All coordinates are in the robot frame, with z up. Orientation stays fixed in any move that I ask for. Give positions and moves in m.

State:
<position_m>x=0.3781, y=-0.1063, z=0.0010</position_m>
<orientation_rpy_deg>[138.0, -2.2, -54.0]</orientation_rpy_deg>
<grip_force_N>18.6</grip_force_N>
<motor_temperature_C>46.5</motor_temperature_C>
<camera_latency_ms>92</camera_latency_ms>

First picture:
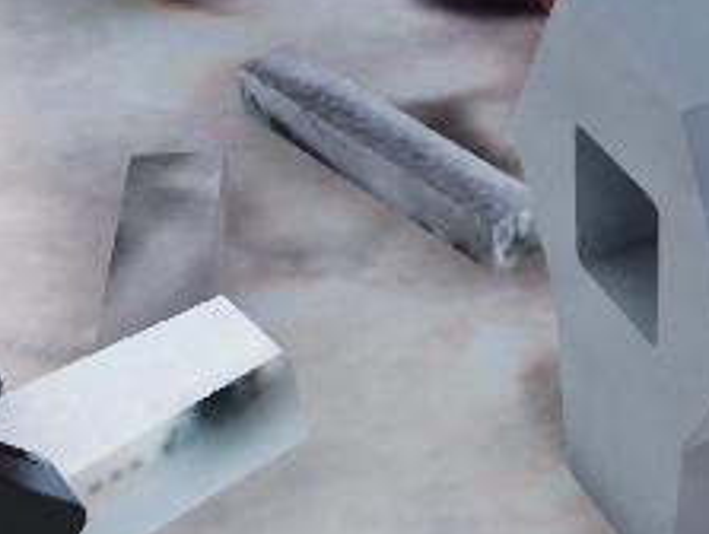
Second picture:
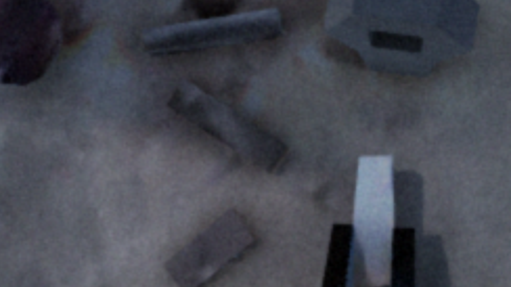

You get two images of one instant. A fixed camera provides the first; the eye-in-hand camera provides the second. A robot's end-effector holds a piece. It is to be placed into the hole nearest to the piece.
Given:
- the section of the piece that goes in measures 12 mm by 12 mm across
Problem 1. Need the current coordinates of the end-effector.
x=0.3781, y=-0.1063, z=0.0010
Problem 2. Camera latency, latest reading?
92 ms
